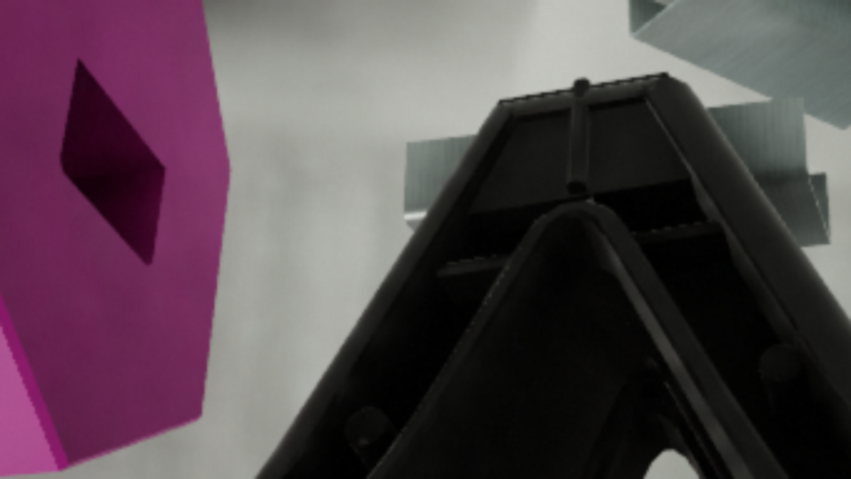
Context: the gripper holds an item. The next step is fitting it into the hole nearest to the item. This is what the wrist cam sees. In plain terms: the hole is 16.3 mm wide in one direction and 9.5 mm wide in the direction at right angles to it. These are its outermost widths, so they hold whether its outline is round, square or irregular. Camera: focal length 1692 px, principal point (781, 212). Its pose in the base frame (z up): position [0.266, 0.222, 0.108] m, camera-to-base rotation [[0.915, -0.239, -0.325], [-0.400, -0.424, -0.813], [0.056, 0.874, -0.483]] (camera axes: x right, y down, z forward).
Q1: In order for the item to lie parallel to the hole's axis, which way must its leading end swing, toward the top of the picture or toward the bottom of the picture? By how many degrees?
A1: 1 deg up
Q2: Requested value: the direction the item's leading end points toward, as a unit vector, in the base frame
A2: [-0.97, 0.25, -0.02]
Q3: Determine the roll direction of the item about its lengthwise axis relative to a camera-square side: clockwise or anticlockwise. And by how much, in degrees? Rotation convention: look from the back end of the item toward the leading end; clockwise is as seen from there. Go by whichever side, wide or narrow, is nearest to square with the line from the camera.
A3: 26 deg clockwise
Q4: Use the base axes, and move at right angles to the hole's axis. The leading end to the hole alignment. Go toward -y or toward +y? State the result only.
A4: +y
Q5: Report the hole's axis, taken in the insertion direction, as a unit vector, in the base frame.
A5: [-0.95, 0.33, 0.00]
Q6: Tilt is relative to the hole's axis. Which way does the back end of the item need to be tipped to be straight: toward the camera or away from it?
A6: The back end needs to be tipped away from the camera.
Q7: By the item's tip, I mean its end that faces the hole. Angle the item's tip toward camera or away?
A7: toward
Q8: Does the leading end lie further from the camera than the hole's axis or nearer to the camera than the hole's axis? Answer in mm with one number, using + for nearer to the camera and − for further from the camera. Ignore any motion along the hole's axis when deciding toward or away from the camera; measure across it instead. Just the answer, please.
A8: 2.4
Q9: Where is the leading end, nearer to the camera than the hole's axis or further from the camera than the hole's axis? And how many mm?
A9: 2.4 mm nearer
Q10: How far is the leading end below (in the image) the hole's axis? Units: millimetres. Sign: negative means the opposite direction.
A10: 5.9
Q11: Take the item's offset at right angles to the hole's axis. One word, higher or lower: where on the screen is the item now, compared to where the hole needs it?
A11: lower
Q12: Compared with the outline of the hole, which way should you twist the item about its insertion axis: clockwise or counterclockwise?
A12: Twist it clockwise.
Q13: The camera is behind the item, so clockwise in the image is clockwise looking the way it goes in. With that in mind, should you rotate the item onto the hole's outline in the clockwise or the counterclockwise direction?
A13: Rotate it in the clockwise direction.
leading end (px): (435, 217)
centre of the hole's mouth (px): (115, 167)
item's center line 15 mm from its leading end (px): (631, 195)
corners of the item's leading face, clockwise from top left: (406, 142), (465, 214), (462, 286), (402, 219)
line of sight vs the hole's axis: 66 deg
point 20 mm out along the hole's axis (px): (372, 144)
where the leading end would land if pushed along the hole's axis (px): (110, 246)
